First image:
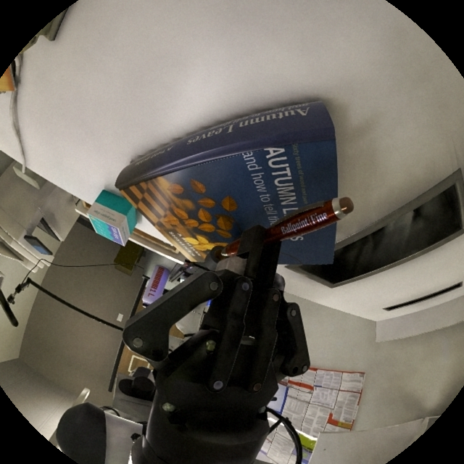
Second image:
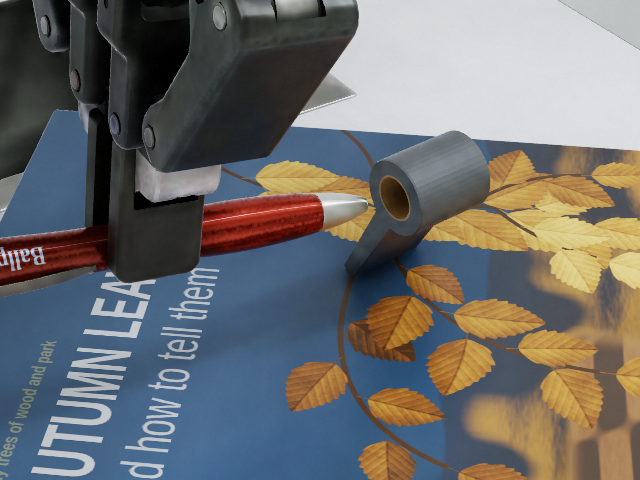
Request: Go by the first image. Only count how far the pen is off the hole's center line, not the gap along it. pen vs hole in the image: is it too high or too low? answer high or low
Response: low
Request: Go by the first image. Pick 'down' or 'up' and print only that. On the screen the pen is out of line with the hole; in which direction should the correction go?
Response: up
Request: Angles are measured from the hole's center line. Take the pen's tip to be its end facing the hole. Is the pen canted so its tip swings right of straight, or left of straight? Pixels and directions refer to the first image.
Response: Left
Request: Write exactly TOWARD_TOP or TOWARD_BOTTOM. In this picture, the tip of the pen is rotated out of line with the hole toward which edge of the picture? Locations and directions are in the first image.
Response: TOWARD_TOP
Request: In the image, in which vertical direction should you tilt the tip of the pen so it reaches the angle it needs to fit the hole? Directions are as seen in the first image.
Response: Down
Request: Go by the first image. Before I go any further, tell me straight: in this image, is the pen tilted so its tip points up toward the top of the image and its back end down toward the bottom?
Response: Yes
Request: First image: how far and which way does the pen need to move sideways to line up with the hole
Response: 1.0 mm right
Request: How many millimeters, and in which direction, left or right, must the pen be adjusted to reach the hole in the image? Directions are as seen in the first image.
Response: 1.0 mm, right
